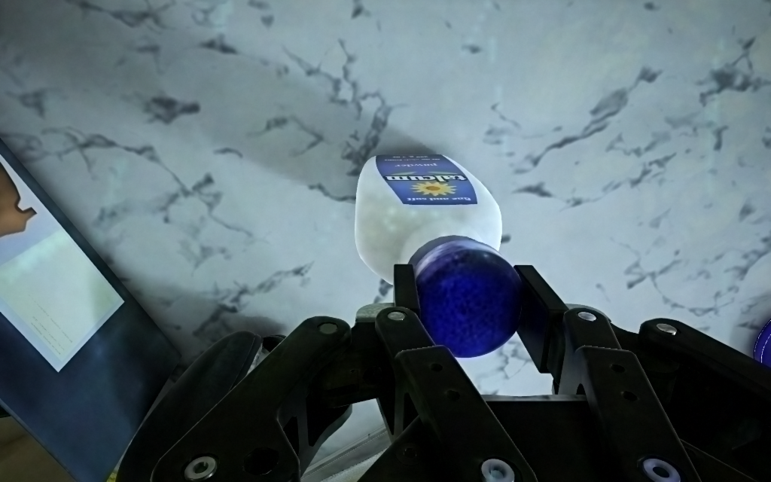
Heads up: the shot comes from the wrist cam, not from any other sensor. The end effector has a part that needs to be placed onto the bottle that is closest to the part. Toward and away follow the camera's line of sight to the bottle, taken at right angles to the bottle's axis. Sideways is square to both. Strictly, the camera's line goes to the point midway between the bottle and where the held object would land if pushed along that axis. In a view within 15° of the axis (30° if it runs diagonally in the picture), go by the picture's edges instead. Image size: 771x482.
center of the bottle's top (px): [449, 279]
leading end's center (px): [461, 291]
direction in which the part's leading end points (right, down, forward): [-0.02, -0.26, 0.97]
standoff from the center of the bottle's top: 7.5 mm
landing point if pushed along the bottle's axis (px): [456, 281]
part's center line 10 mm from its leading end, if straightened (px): [467, 304]
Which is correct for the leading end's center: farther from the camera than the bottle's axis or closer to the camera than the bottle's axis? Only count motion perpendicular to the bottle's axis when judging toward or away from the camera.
farther
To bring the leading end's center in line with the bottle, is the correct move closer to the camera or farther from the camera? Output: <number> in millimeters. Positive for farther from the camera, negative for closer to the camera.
-2.4
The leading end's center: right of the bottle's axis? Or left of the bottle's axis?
right
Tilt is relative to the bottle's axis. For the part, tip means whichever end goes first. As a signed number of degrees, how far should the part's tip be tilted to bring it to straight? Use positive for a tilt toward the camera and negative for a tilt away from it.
+8°
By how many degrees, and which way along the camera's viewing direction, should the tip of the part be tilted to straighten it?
8° toward the camera
